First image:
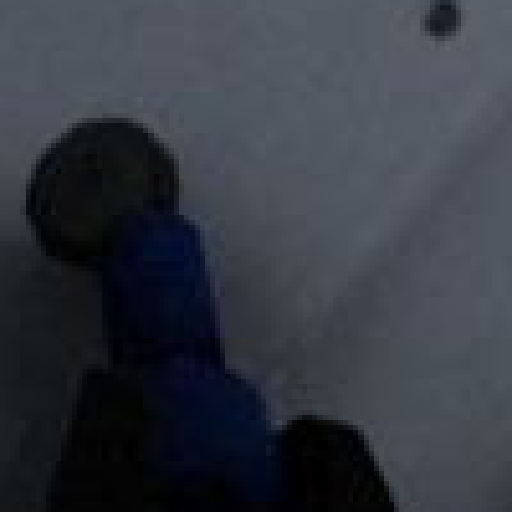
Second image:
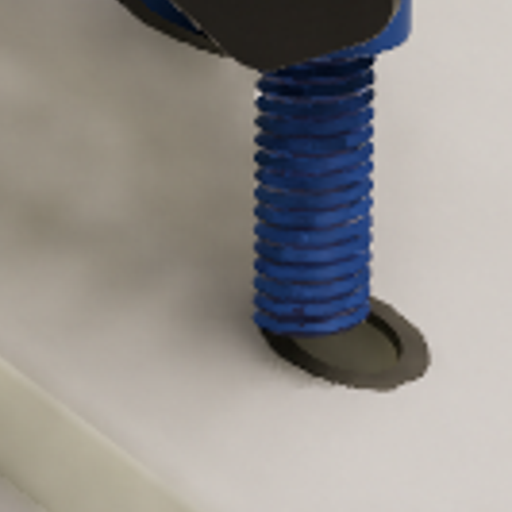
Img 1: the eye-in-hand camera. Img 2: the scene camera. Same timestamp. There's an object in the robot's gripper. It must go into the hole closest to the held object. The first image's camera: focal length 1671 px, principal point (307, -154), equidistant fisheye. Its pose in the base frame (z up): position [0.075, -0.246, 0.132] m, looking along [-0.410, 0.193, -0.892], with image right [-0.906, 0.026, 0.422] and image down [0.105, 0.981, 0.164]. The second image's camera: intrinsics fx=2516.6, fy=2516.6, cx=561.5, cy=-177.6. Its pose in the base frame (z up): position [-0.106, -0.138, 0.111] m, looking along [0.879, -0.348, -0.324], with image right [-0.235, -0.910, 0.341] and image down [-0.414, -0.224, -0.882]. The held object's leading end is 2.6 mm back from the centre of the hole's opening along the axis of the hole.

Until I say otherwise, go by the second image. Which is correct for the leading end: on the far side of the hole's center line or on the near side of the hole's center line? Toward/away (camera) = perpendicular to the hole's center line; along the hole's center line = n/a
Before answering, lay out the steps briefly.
The second image: leading end at (311, 317), hole at (343, 334)
The first image: leading end at (148, 246), hole at (103, 197)
Let g be the gap along the axis, d the offset away from the second image's camera, and s the offset to the right in the second image
s ≈ -2.5 mm
In the second image it looks 0.3 mm out along the axis: 0.85 g + 0.52 d = 0.3
In the first image it looks 5.2 mm out along the axis: 0.47 g - 0.72 d - 0.5 s = 5.2
Solving: g = 2.7 mm, d = -3.8 mm
Answer: Near side
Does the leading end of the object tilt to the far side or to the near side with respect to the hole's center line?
Near side
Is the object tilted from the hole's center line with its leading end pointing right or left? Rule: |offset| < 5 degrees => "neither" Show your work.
Leading end at (311, 317)
10 mm back along its center line: (313, 179)
If it were straight, that would be at (356, 197)
The difference has a component of 47.2 px left
At about 14.6 px/mm, that's 47.2 / 14.6 = 3.2 mm
Its tail end leans asin(3.2 / 10) = 19° that way, so its leading end points right
Answer: Right
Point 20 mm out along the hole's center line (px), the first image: (196, 299)
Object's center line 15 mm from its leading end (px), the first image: (168, 376)
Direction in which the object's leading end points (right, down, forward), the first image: [-0.17, -0.42, 0.89]
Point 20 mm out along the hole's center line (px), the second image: (434, 96)
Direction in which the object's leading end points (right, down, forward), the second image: [-0.03, 0.99, 0.16]
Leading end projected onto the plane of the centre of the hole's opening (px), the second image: (300, 348)
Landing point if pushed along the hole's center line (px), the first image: (137, 233)
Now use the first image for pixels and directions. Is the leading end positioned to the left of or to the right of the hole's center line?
Right
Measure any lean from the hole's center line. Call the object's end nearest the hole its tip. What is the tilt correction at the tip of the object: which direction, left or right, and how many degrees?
Left, 14°
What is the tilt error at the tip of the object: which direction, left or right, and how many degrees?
Right, 14°
